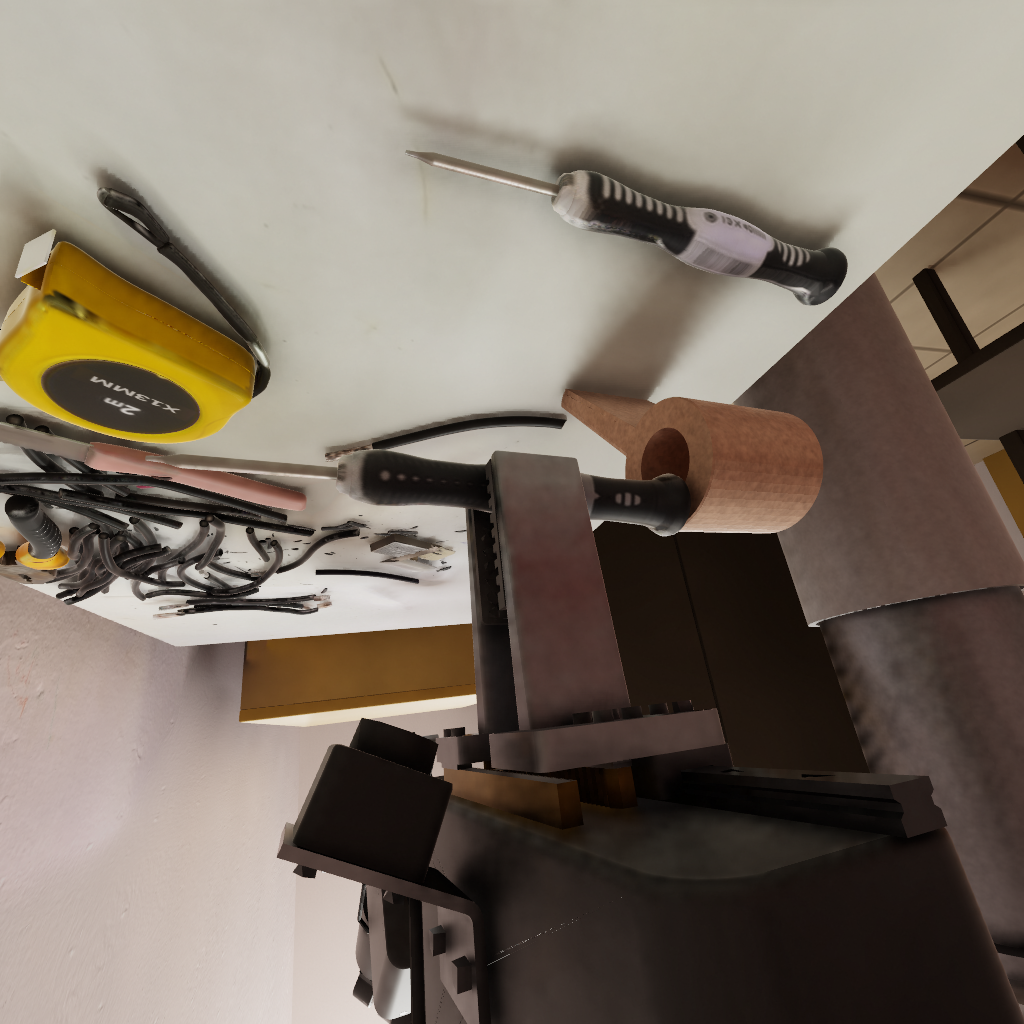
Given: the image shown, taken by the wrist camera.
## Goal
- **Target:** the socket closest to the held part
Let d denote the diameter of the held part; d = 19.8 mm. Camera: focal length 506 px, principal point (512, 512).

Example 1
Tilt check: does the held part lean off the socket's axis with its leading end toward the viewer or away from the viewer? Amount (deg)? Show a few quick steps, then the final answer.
Leading end at (672, 505)
50 mm back along its center line: (528, 491)
If it were straight, that would be at (529, 499)
The difference has a component of 1.3 px away from the viewer
At about 1.48 px/mm, that's 1.3 / 1.48 = 0.9 mm
Its rear end leans asin(0.9 / 50) = 1° that way, so its leading end points toward the viewer
Answer: 1° toward

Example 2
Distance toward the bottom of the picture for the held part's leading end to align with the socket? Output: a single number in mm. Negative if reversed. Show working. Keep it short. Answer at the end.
Leading end at (672, 505), socket at (663, 464)
Gap along the axis ≈ 0.8 mm
Pushed straight in, it lands at (674, 505)
Its miss has a component of 40.3 px toward the bottom of the picture
Scale that way ≈ 3.1 px/mm
Offset = 40.3 / 3.1 = 13.0 mm
Answer: -13.0

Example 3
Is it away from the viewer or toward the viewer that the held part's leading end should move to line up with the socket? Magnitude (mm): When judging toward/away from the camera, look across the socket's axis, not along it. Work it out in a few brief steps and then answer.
Leading end at (672, 505), socket at (663, 464)
Gap along the axis ≈ 0.8 mm
Pushed straight in, it lands at (674, 505)
Its miss has a component of 14.6 px toward the viewer
Scale that way ≈ 2.06 px/mm
Offset = 14.6 / 2.06 = 7.1 mm
Answer: 7.1 mm away

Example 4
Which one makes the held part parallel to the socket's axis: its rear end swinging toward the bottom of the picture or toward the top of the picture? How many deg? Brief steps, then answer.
Leading end at (672, 505)
50 mm back along its center line: (528, 491)
If it were straight, that would be at (529, 499)
The difference has a component of 7.3 px toward the top of the picture
At about 3.57 px/mm, that's 7.3 / 3.57 = 2.0 mm
Its rear end leans asin(2.0 / 50) = 2° that way, so its leading end points toward the bottom of the picture
Answer: 2° down

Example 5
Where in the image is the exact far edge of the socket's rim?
(641, 464)

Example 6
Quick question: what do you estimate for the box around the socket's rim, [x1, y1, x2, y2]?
[641, 427, 689, 500]

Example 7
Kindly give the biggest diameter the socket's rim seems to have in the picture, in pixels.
74

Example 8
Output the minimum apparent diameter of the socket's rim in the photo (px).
48

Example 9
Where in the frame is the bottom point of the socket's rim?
(660, 501)

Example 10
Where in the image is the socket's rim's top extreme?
(666, 427)

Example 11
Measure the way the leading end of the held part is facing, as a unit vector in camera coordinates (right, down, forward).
[0.93, 0.07, 0.37]

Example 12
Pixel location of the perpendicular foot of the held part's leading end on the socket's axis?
(661, 464)

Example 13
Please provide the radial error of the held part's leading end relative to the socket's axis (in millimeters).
14.8
